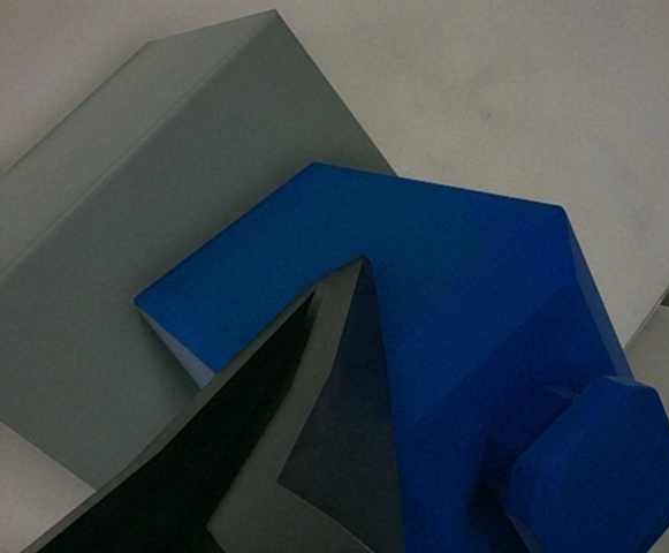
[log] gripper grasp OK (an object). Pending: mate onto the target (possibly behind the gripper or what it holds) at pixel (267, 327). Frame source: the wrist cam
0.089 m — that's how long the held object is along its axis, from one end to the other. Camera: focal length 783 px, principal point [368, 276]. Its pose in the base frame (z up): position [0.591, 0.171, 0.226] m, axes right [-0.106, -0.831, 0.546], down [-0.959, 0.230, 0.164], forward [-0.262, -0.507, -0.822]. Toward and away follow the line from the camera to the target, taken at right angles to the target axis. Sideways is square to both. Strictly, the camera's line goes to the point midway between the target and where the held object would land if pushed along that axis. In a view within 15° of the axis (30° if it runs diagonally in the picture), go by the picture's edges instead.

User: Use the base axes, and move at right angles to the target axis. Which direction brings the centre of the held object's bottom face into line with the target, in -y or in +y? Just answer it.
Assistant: +y
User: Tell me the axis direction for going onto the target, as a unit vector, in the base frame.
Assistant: [0.00, 0.00, -1.00]
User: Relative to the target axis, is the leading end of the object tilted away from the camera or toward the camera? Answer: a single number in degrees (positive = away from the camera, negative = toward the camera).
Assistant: 1
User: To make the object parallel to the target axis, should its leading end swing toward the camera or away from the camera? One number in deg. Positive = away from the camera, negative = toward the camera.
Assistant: -1
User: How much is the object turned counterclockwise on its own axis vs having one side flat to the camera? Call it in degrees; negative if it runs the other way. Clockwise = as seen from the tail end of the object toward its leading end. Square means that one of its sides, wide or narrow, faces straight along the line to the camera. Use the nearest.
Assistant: -24
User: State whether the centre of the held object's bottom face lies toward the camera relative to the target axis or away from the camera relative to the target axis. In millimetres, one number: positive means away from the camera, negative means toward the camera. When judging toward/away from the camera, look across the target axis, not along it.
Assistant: 1.1
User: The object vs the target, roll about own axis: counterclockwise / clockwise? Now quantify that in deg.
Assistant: Clockwise, 9 deg
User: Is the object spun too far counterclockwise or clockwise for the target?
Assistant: Clockwise
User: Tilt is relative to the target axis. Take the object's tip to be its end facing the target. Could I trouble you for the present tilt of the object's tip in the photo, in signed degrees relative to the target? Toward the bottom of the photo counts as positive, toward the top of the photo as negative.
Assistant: -3°
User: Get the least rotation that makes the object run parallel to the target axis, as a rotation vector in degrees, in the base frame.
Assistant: [2, 2, 0]
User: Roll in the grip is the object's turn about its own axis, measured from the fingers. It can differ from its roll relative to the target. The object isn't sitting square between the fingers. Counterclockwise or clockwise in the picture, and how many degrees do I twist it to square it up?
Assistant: Counterclockwise, 10°
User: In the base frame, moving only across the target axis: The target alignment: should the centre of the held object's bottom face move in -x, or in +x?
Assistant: -x
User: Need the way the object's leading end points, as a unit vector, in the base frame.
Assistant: [0.03, -0.04, -1.00]
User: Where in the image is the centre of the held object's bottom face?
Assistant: [284, 311]
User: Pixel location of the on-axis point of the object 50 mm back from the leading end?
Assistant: [422, 389]
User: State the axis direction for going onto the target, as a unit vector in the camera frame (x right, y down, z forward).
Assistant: [-0.55, -0.16, 0.82]
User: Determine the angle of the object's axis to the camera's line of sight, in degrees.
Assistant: 29 deg
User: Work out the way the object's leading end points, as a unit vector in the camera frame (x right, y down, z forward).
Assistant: [-0.52, -0.20, 0.83]
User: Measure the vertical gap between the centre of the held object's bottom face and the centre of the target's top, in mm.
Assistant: 1.8 mm
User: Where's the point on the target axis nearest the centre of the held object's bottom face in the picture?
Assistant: [270, 329]
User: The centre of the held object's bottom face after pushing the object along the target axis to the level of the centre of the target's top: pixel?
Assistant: [280, 309]
